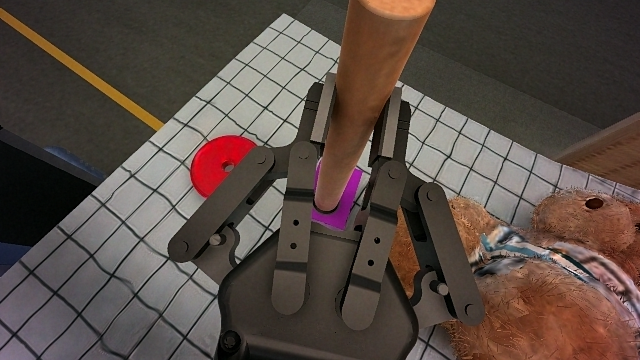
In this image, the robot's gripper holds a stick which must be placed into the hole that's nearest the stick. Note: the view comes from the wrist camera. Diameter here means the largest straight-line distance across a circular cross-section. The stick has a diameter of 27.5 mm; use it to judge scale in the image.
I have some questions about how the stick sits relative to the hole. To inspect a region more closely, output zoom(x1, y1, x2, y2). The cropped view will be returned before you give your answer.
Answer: zoom(260, 140, 360, 240)
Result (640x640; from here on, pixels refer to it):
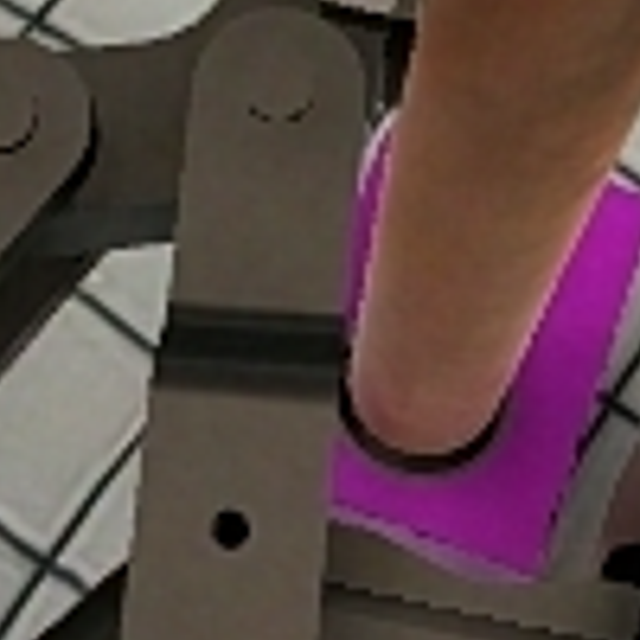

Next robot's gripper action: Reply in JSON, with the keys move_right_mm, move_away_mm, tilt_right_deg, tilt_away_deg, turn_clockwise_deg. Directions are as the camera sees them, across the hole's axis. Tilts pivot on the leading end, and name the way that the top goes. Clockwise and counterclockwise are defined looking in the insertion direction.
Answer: {"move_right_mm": 0.0, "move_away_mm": -0.4, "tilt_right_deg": -1, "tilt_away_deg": 0, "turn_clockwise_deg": 0}
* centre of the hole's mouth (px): [421, 390]
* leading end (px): [423, 383]
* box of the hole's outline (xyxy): [336, 309, 506, 473]
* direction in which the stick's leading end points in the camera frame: [-0.07, 0.36, 0.93]

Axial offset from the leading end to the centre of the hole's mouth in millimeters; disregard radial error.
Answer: Can't tell exactly at this size: roughly 0 to 14 mm. A closer look would help.
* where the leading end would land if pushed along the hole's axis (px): [422, 388]
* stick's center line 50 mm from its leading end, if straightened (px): [450, 285]
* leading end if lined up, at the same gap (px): [423, 384]
